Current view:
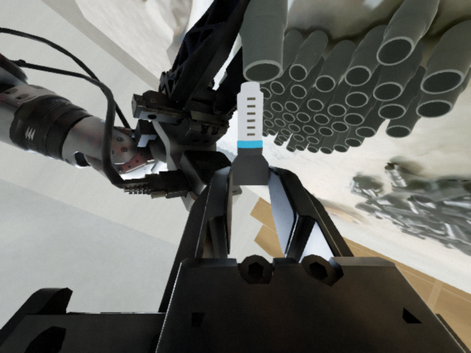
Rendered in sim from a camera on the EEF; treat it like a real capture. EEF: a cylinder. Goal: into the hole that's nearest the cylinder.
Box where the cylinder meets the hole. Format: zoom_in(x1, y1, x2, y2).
zoom_in(160, 30, 330, 200)
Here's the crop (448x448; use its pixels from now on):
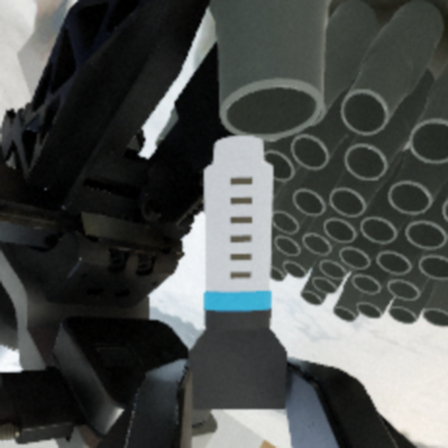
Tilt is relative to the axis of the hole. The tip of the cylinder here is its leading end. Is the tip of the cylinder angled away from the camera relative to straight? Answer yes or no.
no
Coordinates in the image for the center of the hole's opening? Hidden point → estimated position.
x=270, y=115
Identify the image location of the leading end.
x=238, y=143
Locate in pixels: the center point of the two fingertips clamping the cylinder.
x=236, y=366
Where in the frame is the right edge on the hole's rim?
x=316, y=111
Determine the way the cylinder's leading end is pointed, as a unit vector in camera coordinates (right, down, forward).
[-0.02, -0.96, -0.26]
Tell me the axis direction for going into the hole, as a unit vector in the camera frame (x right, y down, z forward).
[-0.02, -1.00, -0.07]
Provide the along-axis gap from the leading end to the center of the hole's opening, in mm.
5.2 mm
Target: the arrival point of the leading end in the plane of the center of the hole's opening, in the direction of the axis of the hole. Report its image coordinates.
x=238, y=117
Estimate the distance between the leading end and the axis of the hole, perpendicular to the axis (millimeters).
6.6 mm
